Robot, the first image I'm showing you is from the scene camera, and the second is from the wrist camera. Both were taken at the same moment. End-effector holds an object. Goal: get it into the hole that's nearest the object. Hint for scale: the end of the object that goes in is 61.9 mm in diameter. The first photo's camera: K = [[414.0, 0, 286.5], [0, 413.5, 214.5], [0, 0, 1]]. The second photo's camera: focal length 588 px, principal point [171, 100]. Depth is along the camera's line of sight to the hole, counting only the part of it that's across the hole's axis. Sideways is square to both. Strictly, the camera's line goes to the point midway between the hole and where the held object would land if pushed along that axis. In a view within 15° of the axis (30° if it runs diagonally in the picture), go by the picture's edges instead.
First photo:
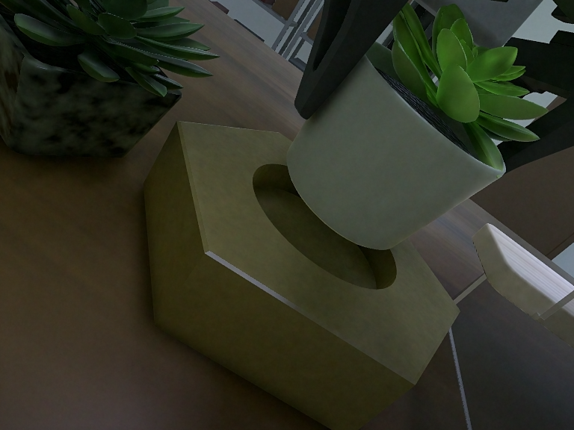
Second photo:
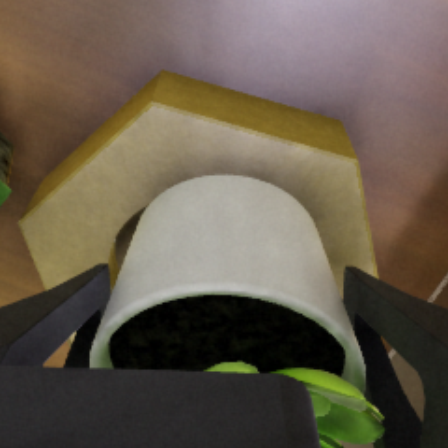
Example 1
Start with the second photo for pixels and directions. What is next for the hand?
Swing the object's rear end 8° towards the camera, pivoting on its leading end. Shift the object 0.0072 m left and 0.0176 m away from the camera. Then slide it straight in.
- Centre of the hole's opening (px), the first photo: [327, 220]
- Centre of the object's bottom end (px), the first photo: [342, 195]
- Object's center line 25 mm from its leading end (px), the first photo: [383, 152]
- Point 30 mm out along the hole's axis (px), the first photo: [377, 160]
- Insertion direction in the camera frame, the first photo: [-0.55, 0.71, 0.44]
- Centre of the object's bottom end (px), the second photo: [225, 244]
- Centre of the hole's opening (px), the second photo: [202, 275]
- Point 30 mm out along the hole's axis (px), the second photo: [198, 340]
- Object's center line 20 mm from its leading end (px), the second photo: [225, 291]
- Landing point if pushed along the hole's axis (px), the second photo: [226, 235]
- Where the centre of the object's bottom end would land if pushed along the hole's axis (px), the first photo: [334, 204]
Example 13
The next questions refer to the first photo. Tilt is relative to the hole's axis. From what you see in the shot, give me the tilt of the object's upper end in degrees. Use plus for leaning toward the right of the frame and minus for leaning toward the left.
4°
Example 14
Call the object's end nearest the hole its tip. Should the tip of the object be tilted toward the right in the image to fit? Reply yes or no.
yes
